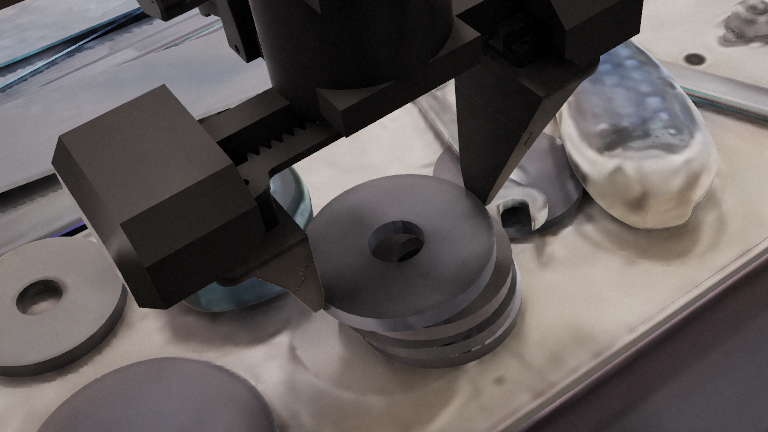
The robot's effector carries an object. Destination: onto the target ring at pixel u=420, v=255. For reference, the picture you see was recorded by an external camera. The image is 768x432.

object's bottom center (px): [399, 254]
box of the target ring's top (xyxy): [330, 192, 512, 328]
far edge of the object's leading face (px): [393, 188]
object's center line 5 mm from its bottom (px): [397, 245]
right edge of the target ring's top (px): [512, 247]
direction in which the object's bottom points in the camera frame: [0.15, 0.70, 0.70]
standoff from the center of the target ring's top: 17.4 mm
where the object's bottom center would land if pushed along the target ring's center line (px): [402, 283]
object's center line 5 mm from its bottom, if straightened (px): [398, 245]

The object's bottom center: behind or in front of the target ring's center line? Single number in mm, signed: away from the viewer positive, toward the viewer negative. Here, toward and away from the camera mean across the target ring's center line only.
-14.2

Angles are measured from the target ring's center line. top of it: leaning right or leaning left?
left

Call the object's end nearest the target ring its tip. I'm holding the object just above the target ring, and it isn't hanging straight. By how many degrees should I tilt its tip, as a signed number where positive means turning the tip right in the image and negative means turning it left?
-3.7°

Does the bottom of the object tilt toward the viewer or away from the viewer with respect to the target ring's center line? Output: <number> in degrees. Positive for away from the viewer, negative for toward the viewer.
-0.3
